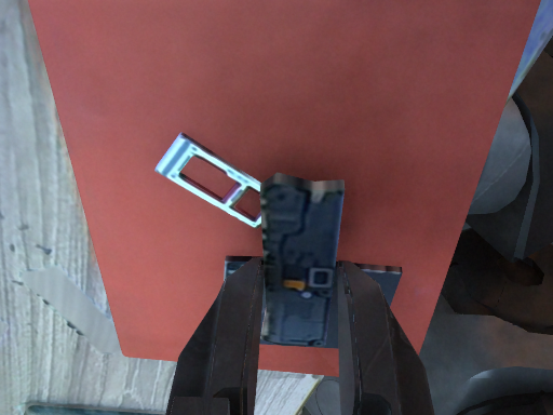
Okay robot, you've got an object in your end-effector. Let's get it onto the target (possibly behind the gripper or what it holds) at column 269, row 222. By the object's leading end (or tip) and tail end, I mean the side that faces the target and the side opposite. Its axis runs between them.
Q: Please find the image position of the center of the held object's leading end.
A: (297, 267)
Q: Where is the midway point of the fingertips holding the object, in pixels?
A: (301, 265)
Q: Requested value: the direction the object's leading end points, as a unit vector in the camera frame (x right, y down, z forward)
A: [0.05, -0.64, 0.76]
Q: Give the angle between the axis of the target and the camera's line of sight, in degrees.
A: 42
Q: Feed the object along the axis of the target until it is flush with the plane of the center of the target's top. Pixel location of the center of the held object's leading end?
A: (299, 232)
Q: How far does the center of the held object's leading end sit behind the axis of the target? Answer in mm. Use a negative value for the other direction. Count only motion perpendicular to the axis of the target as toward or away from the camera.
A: +3.2
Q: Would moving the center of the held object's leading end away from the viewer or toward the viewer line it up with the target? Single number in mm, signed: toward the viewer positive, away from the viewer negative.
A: +3.2
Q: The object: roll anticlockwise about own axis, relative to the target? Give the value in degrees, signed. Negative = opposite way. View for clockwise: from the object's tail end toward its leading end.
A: +1
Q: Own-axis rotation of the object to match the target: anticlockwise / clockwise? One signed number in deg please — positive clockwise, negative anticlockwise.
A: +1
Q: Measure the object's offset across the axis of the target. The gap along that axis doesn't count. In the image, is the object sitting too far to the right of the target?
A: Yes
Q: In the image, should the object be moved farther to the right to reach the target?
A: No
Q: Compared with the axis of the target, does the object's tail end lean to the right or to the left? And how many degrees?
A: 1° right
